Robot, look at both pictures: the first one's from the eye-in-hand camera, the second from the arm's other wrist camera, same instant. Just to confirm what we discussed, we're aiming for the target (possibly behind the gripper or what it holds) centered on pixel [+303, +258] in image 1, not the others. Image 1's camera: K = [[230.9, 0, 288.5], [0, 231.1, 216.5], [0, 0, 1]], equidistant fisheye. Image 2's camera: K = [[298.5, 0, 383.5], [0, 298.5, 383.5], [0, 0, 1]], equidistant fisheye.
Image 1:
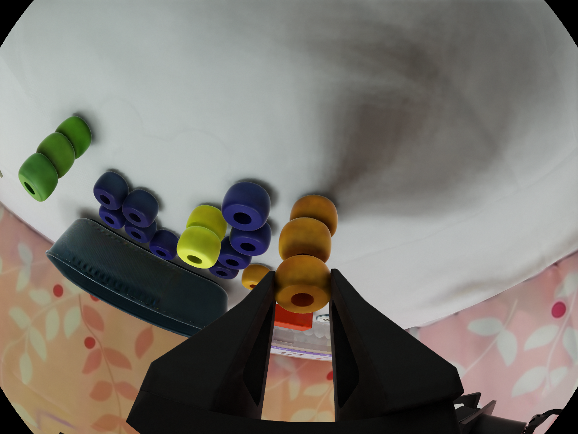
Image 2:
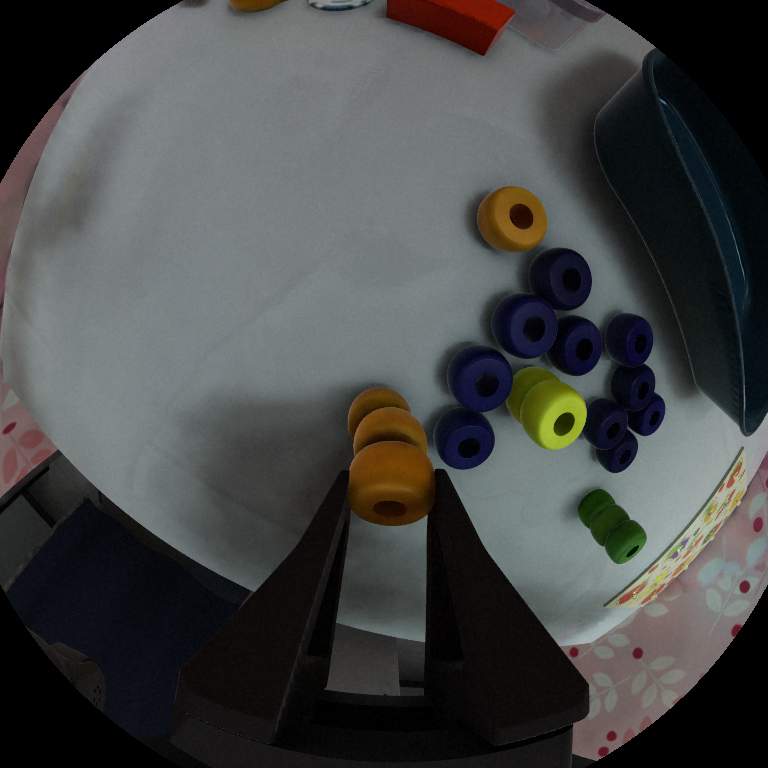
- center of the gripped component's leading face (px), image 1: x=303, y=271
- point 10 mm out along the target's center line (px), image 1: x=302, y=276
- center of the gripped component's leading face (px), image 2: x=392, y=463
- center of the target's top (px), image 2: x=391, y=458
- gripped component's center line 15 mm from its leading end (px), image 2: x=390, y=500
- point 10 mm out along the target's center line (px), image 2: x=392, y=475
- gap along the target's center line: 6 mm
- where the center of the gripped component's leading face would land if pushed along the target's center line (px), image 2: x=391, y=453
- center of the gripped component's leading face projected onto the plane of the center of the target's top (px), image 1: x=303, y=260
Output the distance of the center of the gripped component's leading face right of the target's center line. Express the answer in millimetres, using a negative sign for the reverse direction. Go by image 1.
0
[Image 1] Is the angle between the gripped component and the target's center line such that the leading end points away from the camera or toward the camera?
away
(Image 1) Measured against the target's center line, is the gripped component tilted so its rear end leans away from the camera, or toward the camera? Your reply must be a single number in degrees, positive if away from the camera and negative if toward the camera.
-17
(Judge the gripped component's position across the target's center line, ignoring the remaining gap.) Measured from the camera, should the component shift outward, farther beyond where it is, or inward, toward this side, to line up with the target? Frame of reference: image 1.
Inward
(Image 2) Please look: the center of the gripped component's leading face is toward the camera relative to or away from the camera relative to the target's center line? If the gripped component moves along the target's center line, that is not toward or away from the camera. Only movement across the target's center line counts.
toward
